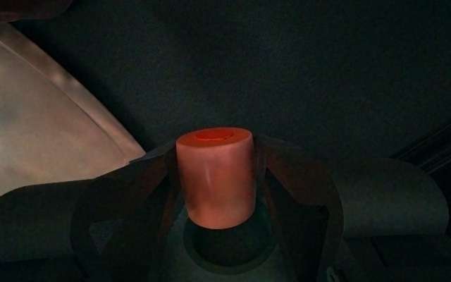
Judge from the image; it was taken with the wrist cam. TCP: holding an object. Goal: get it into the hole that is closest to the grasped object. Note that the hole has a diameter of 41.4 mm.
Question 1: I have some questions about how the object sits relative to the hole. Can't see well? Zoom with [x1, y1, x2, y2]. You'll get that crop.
[120, 42, 360, 282]
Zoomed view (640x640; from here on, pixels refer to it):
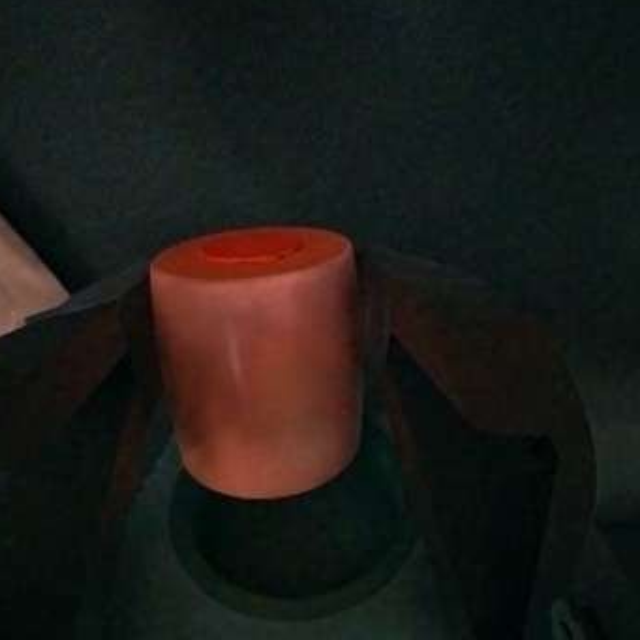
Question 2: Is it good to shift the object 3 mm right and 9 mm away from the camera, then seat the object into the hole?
No. That move goes the wrong way. Tilt the object's tail end 10 deg towards the camera, pivoting on its leading end. Shift the object 3 mm right and 9 mm towards the camera. Then push it straight in.
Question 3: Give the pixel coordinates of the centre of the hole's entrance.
[294, 491]
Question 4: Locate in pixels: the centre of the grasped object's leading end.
[271, 438]
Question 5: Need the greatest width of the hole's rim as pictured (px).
216
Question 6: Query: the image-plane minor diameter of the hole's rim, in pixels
181
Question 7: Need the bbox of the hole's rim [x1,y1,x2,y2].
[187, 416, 403, 597]
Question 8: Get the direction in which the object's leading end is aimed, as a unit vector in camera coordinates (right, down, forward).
[0.08, 0.96, 0.28]
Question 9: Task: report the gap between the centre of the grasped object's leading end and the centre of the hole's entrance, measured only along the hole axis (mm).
6
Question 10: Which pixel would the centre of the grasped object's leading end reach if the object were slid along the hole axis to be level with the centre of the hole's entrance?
[274, 459]
